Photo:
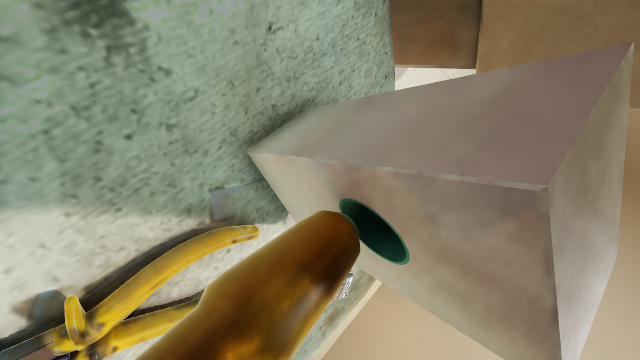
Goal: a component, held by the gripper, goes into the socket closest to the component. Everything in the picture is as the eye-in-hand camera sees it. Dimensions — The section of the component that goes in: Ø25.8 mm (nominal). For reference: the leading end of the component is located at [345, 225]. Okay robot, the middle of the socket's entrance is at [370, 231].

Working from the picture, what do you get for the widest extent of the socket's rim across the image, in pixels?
84

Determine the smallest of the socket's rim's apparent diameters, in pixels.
30

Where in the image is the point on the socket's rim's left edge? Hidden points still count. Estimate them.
[342, 204]

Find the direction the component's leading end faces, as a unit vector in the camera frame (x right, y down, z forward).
[0.67, -0.50, 0.55]

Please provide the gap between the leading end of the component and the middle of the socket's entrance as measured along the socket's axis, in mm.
4.7

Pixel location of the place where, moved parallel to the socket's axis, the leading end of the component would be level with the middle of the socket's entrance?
[354, 215]

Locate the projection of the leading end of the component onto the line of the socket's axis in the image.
[361, 241]

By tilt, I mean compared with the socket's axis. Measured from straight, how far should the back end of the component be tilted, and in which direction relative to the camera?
12°, away from the camera

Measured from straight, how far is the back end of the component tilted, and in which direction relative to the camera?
12°, toward the camera

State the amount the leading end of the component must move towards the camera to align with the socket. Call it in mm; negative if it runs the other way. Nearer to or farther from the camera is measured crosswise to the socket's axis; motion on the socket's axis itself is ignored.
-0.5

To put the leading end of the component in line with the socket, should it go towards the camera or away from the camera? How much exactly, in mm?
0.5 mm away
